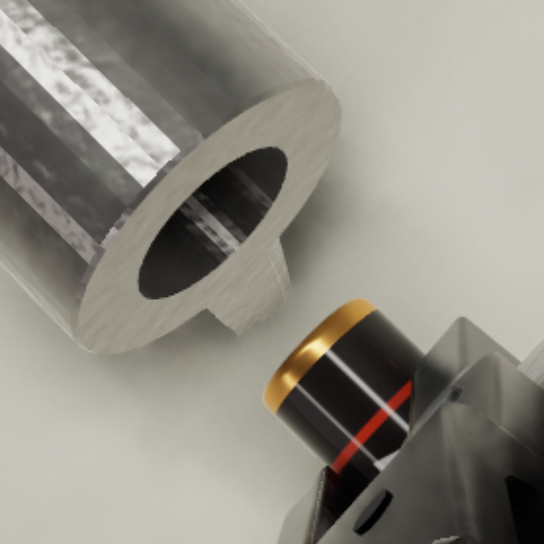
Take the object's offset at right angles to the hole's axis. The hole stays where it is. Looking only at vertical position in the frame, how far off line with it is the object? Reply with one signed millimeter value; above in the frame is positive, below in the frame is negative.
-1.8 mm
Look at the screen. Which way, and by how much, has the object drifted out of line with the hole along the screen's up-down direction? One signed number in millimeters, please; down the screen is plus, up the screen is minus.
+1.8 mm
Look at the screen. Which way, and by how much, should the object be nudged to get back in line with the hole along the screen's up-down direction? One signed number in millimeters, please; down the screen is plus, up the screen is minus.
-1.8 mm
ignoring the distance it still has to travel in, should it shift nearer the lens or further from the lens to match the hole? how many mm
further from the lens, 2.0 mm
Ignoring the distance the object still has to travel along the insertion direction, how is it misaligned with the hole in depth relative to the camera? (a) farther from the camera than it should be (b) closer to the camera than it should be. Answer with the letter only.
b
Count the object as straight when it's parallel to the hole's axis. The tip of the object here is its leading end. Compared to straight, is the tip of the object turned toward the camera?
Yes
